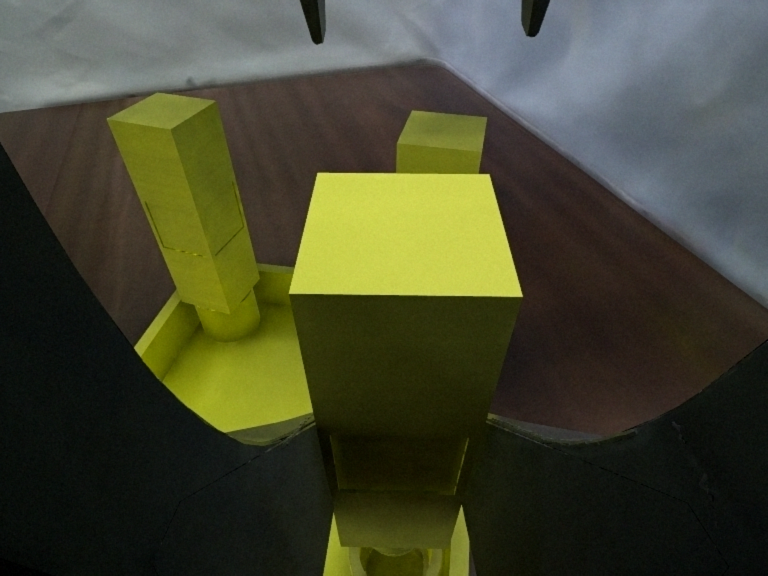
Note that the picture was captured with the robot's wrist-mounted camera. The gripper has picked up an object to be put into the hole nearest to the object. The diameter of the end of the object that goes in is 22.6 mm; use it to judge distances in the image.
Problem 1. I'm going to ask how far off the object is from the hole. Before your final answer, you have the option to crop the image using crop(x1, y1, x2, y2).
crop(260, 336, 500, 576)
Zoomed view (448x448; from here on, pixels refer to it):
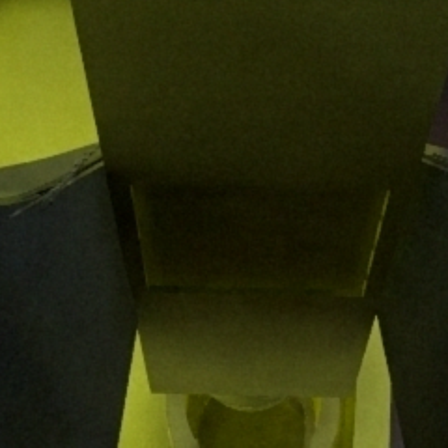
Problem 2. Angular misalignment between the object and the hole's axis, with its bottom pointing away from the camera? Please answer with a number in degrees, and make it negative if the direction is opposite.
+1.3
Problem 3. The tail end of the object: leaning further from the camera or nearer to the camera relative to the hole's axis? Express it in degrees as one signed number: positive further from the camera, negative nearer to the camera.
-1.3
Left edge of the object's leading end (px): [193, 345]
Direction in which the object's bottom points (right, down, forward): [0.00, 0.72, 0.70]
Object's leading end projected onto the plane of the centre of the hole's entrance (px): [249, 367]
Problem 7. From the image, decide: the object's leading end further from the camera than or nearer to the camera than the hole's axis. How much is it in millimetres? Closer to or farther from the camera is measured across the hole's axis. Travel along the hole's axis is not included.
Further, 5 mm
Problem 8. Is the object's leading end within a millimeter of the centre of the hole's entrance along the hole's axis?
No
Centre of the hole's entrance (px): [252, 397]
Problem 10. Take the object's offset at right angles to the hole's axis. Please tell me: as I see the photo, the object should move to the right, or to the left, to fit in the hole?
To the right
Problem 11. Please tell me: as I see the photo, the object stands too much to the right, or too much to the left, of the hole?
Too much to the left
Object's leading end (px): [250, 349]
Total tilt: 1.4°
